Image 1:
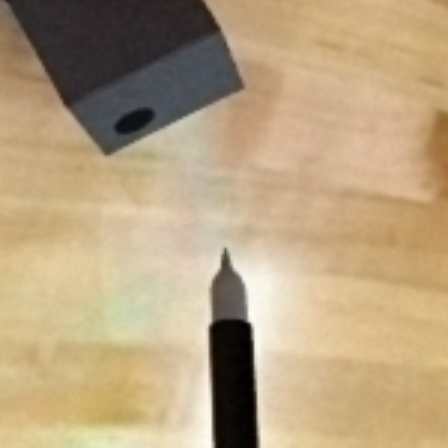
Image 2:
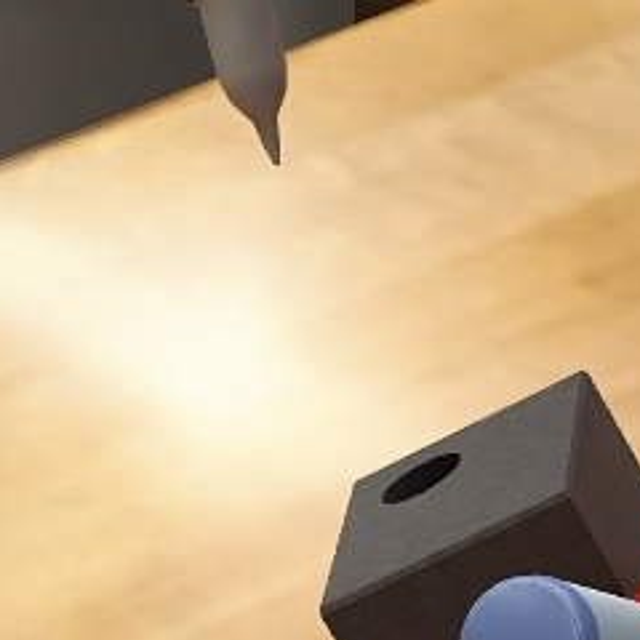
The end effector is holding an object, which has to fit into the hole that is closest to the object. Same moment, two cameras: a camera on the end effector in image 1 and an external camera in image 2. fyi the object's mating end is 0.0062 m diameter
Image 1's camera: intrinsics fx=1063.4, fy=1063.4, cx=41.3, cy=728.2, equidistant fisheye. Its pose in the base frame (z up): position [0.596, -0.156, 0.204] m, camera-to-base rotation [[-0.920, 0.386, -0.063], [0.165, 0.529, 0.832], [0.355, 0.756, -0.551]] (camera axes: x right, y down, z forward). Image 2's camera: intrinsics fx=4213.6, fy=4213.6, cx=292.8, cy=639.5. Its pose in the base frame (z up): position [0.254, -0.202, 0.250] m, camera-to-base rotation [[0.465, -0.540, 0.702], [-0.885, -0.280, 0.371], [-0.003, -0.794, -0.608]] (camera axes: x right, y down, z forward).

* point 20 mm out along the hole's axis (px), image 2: (309, 287)
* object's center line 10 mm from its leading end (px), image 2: (247, 51)
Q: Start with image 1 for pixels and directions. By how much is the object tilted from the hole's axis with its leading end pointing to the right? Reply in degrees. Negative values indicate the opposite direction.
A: 20
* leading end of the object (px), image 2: (277, 165)
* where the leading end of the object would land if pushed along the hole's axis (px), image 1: (147, 103)
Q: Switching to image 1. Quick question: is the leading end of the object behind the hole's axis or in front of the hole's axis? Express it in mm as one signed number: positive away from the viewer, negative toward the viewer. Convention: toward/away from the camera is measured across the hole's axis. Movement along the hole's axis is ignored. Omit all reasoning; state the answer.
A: -4.1
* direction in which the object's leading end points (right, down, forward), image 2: [0.26, 0.97, 0.02]
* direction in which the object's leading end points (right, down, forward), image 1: [0.00, -1.00, 0.05]
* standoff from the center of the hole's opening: 31.7 mm
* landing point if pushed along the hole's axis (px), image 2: (457, 474)
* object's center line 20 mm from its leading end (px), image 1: (231, 355)
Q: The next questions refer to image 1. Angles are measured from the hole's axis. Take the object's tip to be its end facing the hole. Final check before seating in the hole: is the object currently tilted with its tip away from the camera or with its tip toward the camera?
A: It is tilted with its tip 11° away from the camera.
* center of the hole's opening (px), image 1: (134, 121)
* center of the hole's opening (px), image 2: (421, 478)
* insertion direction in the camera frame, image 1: [-0.39, -0.92, 0.00]
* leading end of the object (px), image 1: (225, 248)
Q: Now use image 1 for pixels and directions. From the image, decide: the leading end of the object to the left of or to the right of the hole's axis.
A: right
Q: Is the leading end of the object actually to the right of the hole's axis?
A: yes
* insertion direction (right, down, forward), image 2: [0.49, 0.82, 0.30]
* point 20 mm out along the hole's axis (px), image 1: (181, 209)
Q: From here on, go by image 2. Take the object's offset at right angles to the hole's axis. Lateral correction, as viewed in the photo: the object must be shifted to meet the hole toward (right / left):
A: Left
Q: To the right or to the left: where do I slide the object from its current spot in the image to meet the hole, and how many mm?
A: To the left, 2.9 mm
